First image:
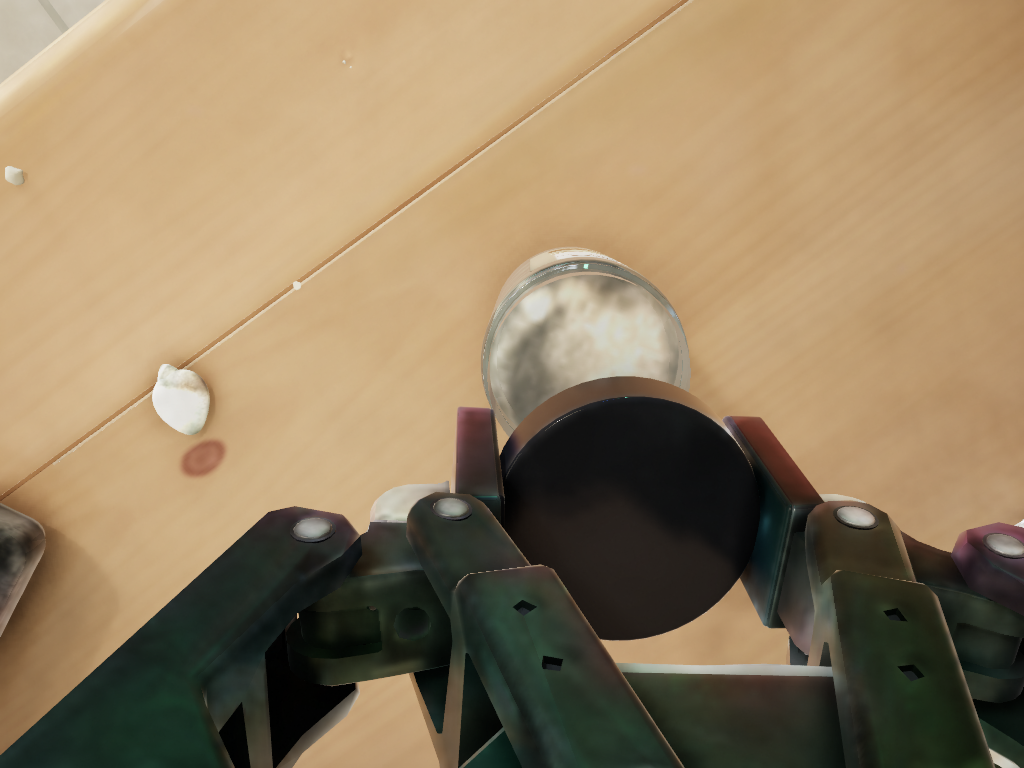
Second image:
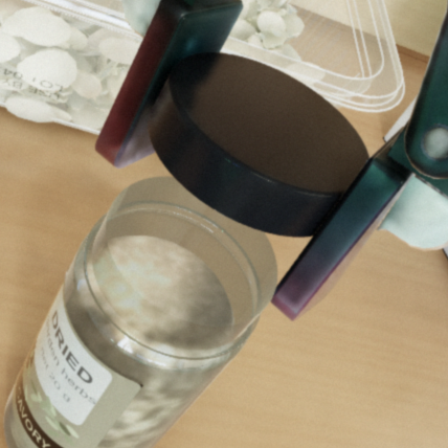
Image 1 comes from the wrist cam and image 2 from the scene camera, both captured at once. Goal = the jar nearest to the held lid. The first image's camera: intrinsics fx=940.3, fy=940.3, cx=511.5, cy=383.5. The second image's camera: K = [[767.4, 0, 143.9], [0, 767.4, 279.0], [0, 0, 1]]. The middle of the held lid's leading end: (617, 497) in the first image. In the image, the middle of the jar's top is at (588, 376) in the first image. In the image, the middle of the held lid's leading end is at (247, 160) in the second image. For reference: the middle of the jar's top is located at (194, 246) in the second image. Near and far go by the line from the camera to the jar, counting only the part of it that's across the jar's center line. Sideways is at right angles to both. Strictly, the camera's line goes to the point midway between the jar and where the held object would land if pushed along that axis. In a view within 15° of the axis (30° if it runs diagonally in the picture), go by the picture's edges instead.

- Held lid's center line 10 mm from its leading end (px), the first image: (627, 523)
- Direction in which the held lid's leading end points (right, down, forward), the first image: [-0.05, -0.31, 0.95]
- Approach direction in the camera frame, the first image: [0.01, -0.18, 0.98]
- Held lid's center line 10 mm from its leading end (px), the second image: (271, 120)
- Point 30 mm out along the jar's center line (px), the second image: (266, 136)
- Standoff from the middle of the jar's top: 9 mm
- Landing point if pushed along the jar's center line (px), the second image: (228, 189)
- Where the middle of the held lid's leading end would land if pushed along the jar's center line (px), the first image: (612, 482)
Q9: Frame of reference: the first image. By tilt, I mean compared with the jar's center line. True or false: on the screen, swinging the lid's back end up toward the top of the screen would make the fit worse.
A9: False
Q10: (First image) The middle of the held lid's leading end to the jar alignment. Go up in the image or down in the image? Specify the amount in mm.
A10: Up, 19 mm
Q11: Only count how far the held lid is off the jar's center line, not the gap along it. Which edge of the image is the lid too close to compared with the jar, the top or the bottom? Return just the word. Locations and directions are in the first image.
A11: bottom
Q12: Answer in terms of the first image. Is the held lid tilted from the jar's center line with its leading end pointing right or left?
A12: Left
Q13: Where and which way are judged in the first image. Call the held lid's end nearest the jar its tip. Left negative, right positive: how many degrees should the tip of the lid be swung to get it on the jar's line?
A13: 4°
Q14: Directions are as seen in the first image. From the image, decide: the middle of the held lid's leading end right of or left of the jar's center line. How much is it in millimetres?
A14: Right, 5 mm
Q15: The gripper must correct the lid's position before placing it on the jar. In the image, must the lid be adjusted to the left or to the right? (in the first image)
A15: To the left
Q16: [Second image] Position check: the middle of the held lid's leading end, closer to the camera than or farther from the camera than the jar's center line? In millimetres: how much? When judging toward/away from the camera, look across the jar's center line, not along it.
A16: Farther, 20 mm
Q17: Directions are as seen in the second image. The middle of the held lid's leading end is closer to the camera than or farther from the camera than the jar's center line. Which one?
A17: Farther
